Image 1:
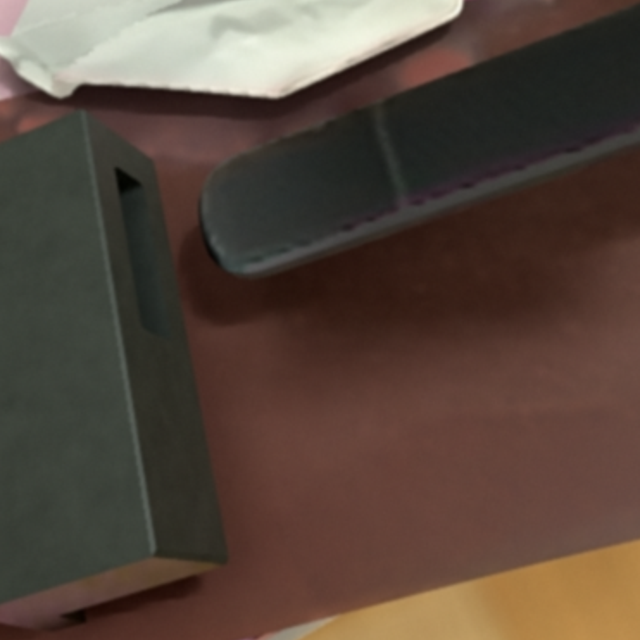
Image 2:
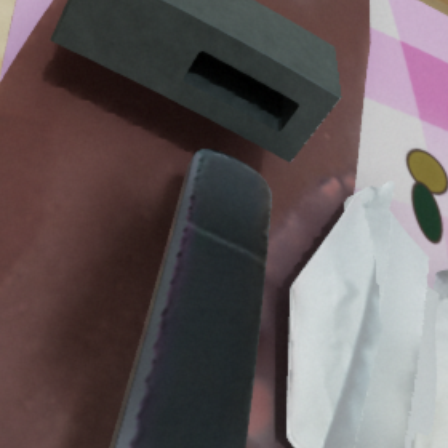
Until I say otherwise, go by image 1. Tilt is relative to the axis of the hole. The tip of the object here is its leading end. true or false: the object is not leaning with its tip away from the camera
false
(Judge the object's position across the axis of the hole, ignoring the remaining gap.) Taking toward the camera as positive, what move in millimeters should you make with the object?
17 mm
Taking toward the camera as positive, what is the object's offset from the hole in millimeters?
-17 mm
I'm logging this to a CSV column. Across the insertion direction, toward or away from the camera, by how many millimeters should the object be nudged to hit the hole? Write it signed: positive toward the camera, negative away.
17
